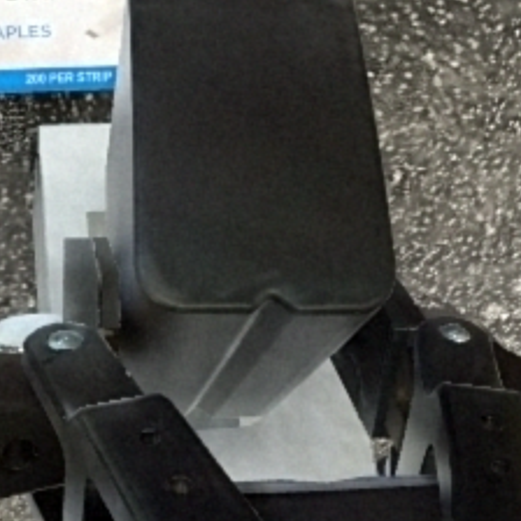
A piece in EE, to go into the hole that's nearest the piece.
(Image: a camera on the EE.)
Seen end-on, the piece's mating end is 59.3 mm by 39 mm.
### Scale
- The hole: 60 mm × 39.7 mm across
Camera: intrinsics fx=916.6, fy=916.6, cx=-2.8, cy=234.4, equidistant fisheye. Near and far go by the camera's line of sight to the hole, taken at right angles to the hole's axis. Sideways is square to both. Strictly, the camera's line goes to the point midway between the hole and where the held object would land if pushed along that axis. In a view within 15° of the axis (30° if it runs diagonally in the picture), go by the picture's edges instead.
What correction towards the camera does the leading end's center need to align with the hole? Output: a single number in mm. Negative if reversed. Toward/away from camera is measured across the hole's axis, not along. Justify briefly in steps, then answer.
Leading end at [193, 288], hole at [175, 313]
Gap along the axis ≈ 19.5 mm
Pushed straight in, it lands at [181, 326]
Its miss has a component of 11.3 px closer to the camera
Scale that way ≈ 3.72 px/mm
Offset = 11.3 / 3.72 = 3.0 mm
Final answer: -3.0
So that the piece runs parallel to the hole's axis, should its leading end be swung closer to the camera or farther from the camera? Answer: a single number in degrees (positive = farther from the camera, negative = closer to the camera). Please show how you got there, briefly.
Leading end at [193, 288]
50 mm back along its center line: [236, 187]
If it were straight, that would be at [232, 152]
The difference has a component of 30.9 px closer to the camera
At about 4.63 px/mm, that's 30.9 / 4.63 = 6.7 mm
Its rear end leans asin(6.7 / 50) = 8° that way, so its leading end points farther from the camera
Final answer: -8
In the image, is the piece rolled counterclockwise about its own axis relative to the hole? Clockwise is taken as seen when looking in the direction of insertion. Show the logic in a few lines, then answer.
Across its leading end, its midline runs from [105, 286] to [278, 289]
Matched to the hole, that would run from [105, 291] to [277, 284]
So it's rolled about 4° clockwise
Final answer: no
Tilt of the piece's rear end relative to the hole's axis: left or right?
right
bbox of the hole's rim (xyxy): [85, 206, 272, 435]
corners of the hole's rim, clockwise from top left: [85, 210], [238, 206], [272, 426], [101, 435]
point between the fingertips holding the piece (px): [214, 278]
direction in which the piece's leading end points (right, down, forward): [0.05, 0.39, 0.92]
